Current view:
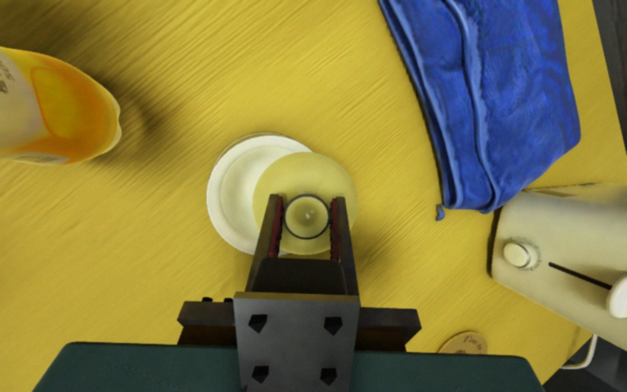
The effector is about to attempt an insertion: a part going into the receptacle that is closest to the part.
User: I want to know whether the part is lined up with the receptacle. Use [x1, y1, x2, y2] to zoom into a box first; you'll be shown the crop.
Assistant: [140, 60, 450, 370]
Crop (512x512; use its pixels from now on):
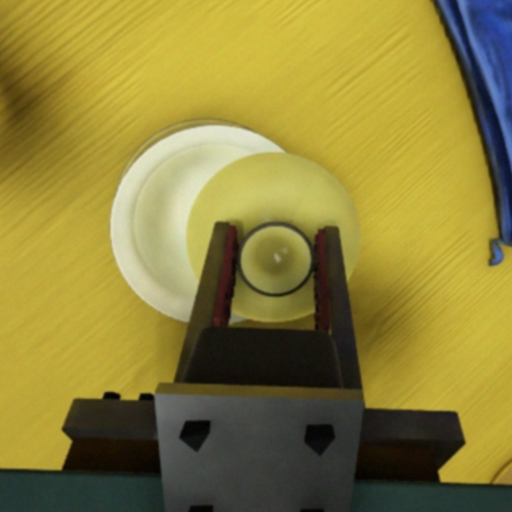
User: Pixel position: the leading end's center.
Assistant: (274, 240)
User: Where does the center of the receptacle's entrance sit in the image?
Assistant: (220, 229)
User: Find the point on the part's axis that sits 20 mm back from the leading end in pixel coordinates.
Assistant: (275, 252)
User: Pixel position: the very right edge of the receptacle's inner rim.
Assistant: (314, 224)
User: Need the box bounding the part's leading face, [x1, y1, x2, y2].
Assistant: [186, 152, 359, 320]
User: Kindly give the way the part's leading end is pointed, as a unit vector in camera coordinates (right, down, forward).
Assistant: [-0.05, -0.20, 0.98]
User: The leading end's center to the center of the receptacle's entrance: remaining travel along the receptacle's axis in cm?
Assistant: Hard to tell when looking along the axis: probably 0.00 to 1.30 cm. A look from the side would settle it.
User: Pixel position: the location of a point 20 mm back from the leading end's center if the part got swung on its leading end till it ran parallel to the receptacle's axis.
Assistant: (285, 252)
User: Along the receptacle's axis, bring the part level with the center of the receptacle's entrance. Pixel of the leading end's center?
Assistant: (269, 234)
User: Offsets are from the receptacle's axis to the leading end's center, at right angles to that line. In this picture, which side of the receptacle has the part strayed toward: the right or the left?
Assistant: It has strayed toward the right.
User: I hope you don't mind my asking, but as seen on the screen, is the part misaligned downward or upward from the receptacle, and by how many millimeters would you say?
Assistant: Downward, 3.6 mm
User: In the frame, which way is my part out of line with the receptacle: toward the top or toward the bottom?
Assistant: bottom
